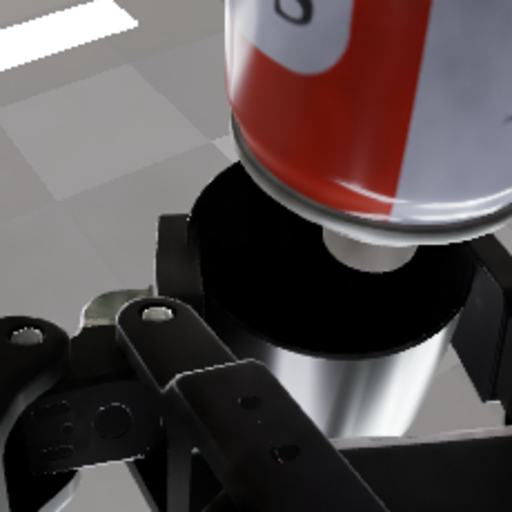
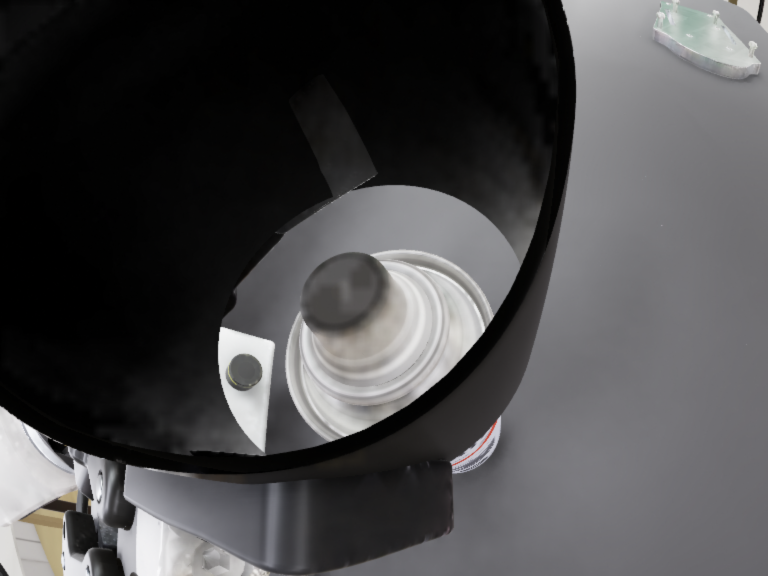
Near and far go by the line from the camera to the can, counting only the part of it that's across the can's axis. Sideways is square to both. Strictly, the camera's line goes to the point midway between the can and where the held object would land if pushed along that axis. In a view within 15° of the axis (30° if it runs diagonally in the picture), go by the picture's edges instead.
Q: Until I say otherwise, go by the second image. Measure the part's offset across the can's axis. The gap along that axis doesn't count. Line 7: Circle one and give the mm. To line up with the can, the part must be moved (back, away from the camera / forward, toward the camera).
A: Back, away from the camera, 6.8 mm
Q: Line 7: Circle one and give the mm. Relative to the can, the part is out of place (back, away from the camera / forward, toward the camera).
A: Forward, toward the camera, 6.8 mm
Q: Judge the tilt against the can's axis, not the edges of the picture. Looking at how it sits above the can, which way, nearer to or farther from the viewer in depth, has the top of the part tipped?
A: Toward the viewer
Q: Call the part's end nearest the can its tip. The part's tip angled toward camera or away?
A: away
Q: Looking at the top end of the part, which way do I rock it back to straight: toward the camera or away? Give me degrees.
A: Away from the camera, 2°
